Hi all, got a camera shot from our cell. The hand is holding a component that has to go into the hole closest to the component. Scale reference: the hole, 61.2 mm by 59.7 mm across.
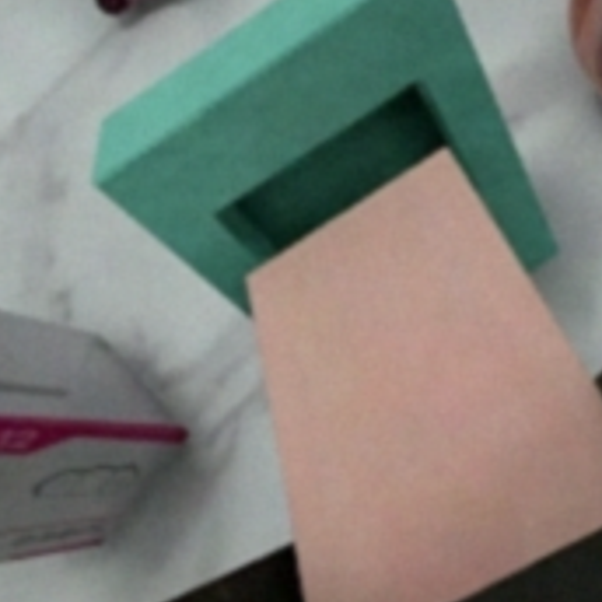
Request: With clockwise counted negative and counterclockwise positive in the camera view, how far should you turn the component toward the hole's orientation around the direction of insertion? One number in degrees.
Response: -3°
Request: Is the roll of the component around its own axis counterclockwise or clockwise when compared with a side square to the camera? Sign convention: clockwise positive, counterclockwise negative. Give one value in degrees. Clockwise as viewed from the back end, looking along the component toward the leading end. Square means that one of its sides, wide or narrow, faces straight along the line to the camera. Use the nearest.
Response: -14
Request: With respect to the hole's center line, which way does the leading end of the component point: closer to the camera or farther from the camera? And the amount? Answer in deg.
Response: Closer, 7 deg
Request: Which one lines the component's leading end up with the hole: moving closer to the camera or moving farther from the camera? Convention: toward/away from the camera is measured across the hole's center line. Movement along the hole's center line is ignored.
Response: Closer
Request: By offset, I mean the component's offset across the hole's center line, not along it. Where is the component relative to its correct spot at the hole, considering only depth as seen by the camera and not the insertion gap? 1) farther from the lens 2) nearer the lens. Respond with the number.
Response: 1
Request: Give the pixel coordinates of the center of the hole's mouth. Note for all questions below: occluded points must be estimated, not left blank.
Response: (376, 228)
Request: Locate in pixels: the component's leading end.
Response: (399, 272)
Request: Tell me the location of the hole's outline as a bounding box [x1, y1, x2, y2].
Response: [211, 74, 506, 342]
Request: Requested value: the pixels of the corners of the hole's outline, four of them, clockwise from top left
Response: (211, 215), (422, 74), (506, 238), (342, 342)
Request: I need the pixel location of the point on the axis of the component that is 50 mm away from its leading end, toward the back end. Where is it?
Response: (462, 421)
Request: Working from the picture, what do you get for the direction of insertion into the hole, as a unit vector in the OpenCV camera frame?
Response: [-0.34, -0.63, 0.70]
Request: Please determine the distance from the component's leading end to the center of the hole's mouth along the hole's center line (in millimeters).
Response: 7 mm
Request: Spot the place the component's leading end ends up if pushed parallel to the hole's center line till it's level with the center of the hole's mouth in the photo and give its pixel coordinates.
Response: (391, 257)
